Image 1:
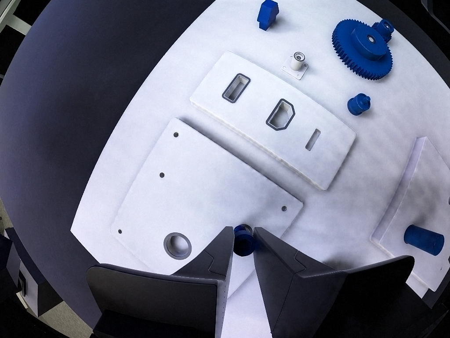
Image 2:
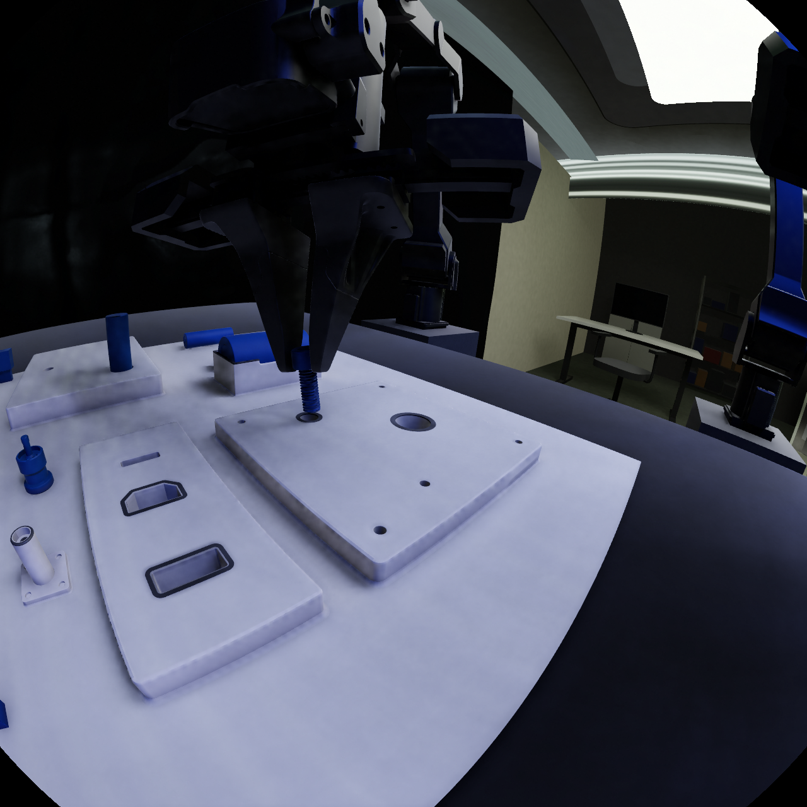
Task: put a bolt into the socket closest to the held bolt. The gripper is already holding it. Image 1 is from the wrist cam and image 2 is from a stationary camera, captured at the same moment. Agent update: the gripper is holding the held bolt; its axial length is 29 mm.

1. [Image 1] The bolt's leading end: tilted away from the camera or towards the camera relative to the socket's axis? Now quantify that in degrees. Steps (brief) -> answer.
Leading end at x=239, y=231
20 mm back along its center line: x=242, y=240
If it were straight, that would be at x=238, y=241
The difference has a component of 1.4 px towards the camera
At about 1.67 px/mm, that's 1.4 / 1.67 = 0.8 mm
Its tail end leans asin(0.8 / 20) = 2° that way, so its leading end points away from the camera
=> away, 2°
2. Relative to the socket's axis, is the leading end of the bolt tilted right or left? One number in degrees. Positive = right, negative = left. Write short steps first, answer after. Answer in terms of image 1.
Leading end at x=239, y=231
20 mm back along its center line: x=242, y=240
If it were straight, that would be at x=238, y=241
The difference has a component of 4.1 px right
At about 1.81 px/mm, that's 4.1 / 1.81 = 2.3 mm
Its tail end leans asin(2.3 / 20) = 7° that way, so its leading end points left
=> -7
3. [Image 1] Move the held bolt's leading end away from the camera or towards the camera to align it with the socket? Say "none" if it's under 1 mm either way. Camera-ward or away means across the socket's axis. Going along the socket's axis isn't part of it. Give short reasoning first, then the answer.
Image 1: leading end at x=239, y=231, socket at x=243, y=232
Image 2: leading end at x=311, y=409, socket at x=309, y=416
Let g be the gap along the axis, d the offset away from image 1's camera, and s the offset to the right in image 1
s ≈ -2.6 mm
In image 1 it looks -1.0 mm out along the axis: 0.31 g + 0.95 d + 0.03 s = -1.0
In image 2 it looks 3.2 mm out along the axis: 0.92 g + 0.36 d + 0.17 s = 3.2
Solving: g = 5.0 mm, d = -2.6 mm
=> away
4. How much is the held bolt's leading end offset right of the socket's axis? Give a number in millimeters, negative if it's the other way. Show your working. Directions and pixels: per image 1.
Leading end at x=239, y=231, socket at x=243, y=232
Gap along the axis ≈ 5.1 mm
Pushed straight in, it lands at x=239, y=228
Its miss has a component of 3.9 px left
Scale that way ≈ 1.48 px/mm
Offset = 3.9 / 1.48 = 2.6 mm
=> -2.6
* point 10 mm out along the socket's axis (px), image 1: x=243, y=237
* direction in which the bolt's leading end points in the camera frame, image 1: [-0.01, 0.05, 1.00]
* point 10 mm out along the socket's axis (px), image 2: x=309, y=396
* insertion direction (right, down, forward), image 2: [-0.10, 0.93, 0.35]
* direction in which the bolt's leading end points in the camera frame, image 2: [0.02, 0.93, 0.37]
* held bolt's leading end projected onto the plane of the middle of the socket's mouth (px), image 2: x=311, y=420
